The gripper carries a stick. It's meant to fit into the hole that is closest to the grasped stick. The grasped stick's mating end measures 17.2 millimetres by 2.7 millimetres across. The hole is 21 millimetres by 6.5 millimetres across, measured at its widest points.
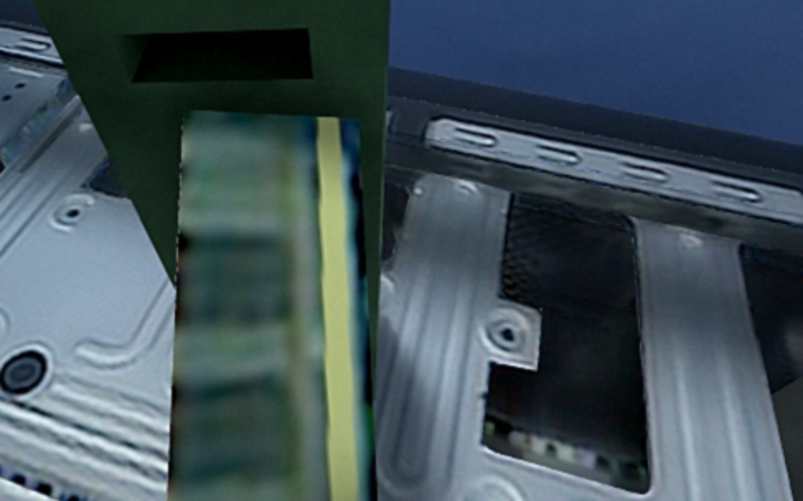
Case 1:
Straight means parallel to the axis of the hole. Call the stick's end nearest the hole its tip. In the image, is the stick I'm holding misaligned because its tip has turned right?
No

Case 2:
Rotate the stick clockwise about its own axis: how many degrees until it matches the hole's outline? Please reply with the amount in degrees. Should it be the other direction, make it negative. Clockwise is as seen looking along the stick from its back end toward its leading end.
-18

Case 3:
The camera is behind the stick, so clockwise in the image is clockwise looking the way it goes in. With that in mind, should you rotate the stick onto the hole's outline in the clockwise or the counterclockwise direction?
Rotate it in the counterclockwise direction.

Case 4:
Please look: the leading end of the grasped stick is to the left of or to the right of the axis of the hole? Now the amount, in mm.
right, 7 mm

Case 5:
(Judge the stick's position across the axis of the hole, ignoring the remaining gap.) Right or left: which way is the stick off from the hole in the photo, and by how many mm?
Right, 7 mm

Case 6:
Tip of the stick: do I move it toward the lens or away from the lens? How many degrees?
Away from the lens, 24°

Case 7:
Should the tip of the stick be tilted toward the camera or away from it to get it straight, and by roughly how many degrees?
Away from the camera, 24°

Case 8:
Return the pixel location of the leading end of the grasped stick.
(271,118)

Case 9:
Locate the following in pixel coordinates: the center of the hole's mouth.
(214,57)

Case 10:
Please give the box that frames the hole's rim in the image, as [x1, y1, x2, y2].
[111, 28, 313, 83]

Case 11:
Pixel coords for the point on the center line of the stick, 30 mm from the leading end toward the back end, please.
(275,450)

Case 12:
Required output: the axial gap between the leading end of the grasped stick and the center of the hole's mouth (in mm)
9 mm

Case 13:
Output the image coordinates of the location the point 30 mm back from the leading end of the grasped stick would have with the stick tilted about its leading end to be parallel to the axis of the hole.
(224,438)

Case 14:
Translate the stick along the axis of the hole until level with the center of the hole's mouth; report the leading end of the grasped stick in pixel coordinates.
(280,62)
